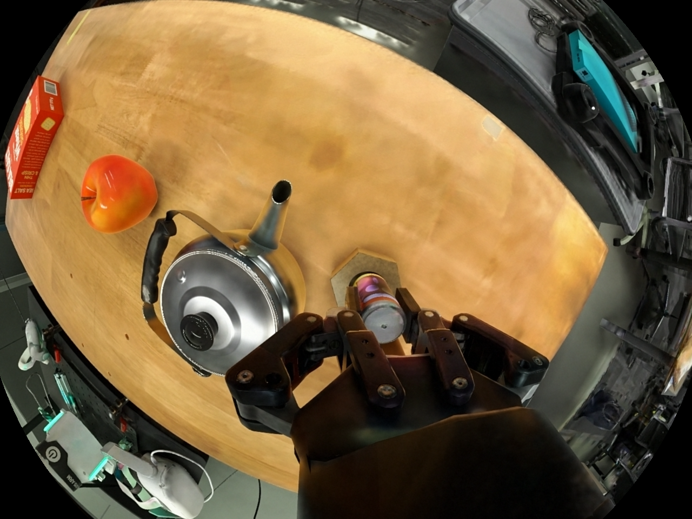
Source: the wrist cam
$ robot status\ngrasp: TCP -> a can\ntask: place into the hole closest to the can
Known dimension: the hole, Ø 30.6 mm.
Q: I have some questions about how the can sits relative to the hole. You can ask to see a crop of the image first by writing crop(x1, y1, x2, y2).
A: crop(330, 240, 430, 340)
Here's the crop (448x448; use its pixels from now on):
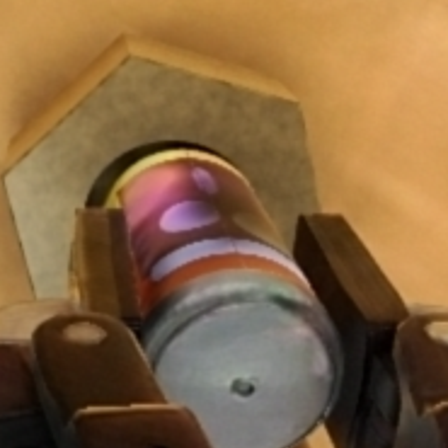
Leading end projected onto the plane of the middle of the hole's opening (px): (179, 218)
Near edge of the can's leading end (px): (159, 149)
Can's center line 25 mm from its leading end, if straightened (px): (194, 269)
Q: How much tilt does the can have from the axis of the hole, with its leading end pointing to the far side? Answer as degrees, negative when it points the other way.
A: -6
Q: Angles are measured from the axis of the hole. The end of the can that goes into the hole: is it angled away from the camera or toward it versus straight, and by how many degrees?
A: Toward the camera, 6°
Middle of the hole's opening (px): (170, 223)
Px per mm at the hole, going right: 5.7
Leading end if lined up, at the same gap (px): (171, 226)
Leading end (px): (179, 221)
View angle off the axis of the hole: 18°
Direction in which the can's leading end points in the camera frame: [-0.03, -0.28, 0.96]
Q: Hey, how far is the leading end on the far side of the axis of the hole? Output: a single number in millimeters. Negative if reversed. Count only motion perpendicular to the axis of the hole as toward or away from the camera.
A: 0
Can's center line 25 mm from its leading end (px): (198, 284)
